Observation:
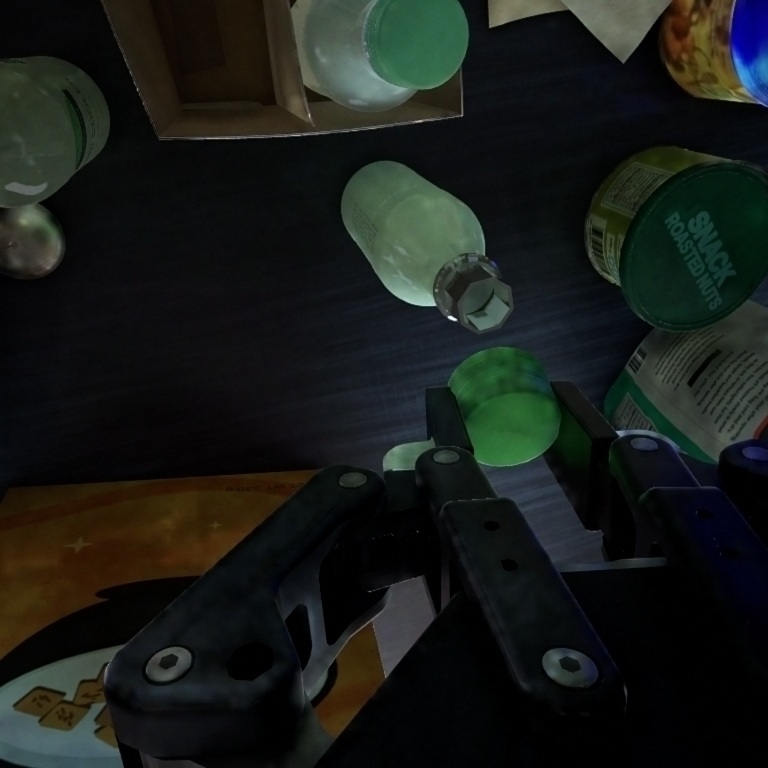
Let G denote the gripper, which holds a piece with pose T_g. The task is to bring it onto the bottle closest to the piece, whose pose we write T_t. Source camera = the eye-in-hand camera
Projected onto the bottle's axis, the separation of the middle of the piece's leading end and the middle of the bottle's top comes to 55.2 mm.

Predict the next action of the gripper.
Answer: Swing the piece's tail end 8.5° to the right and 11.0° toward the top of the picture, pivoting on its leading end. Move the piece 18.0 mm to the right. Then push it straight on.
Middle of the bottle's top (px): x=485, y=306
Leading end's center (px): x=495, y=384
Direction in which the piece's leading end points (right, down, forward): [-0.07, -0.62, 0.78]
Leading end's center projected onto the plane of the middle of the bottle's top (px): x=434, y=309
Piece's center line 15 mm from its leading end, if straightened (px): x=517, y=412
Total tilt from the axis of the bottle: 14.0°
